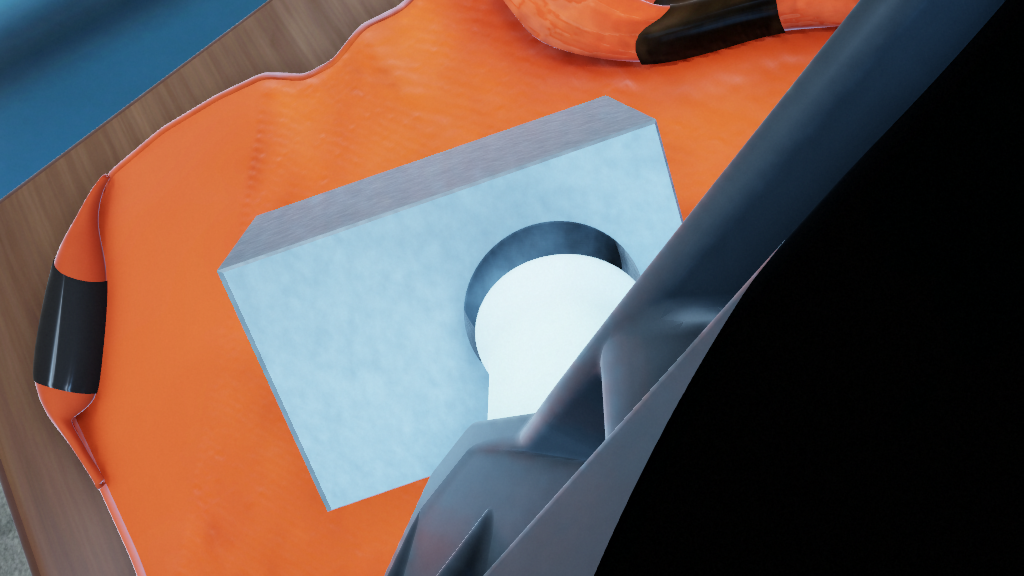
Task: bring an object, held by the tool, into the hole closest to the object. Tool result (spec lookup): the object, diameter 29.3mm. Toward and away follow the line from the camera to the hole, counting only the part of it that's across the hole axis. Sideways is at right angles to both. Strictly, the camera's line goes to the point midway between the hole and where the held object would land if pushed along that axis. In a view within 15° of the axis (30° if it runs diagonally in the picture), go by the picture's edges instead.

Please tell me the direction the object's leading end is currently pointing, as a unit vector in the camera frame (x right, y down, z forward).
[0.00, -0.52, 0.86]
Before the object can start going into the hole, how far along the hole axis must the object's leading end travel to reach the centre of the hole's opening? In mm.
8 mm
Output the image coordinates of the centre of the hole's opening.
(555, 310)
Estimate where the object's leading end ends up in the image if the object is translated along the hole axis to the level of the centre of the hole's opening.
(556, 313)
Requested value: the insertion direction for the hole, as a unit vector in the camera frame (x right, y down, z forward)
[-0.11, -0.30, 0.95]
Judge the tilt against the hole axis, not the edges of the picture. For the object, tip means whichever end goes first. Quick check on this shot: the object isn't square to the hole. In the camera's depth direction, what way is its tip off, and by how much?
Toward the camera, 10°
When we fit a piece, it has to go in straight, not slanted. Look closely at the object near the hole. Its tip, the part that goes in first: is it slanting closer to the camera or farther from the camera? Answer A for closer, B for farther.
A
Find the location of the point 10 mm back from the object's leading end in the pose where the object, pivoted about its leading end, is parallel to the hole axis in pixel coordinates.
(574, 351)
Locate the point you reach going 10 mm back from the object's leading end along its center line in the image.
(567, 365)
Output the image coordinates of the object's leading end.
(564, 329)
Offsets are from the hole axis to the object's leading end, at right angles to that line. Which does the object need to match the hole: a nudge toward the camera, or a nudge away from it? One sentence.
It needs a nudge toward the camera.
